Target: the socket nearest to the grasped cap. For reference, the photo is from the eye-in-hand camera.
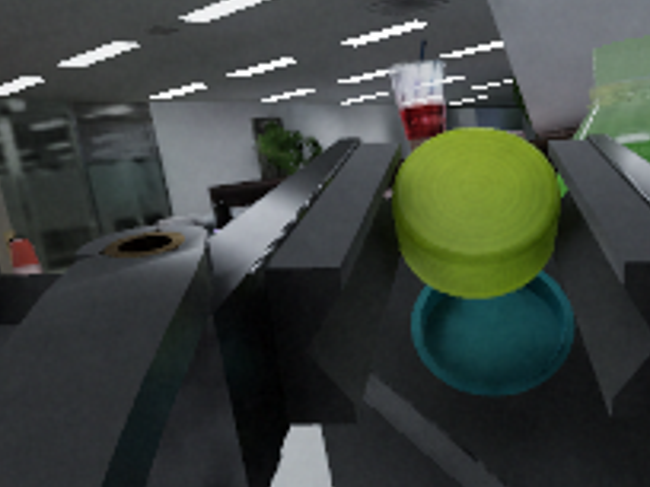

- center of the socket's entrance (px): (492, 320)
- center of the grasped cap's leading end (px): (476, 227)
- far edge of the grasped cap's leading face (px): (478, 165)
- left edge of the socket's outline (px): (420, 318)
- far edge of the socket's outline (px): (493, 262)
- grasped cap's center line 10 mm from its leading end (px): (476, 197)
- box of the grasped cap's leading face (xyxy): [398, 165, 556, 299]
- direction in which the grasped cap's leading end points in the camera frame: [0.00, 0.50, 0.87]
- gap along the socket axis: 31.1 mm
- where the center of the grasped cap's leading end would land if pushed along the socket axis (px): (477, 314)

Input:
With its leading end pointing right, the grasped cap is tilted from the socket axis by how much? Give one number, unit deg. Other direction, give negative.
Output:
0

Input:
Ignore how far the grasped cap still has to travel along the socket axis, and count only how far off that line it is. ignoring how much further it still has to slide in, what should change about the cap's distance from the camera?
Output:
make it closer

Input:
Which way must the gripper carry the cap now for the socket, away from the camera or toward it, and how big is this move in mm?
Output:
Toward the camera, 1.6 mm.

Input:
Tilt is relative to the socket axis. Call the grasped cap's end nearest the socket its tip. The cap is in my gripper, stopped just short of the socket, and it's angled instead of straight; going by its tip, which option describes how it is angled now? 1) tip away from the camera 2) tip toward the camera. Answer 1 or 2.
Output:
1

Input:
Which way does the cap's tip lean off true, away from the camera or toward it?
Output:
Away
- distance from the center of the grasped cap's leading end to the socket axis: 4.1 mm
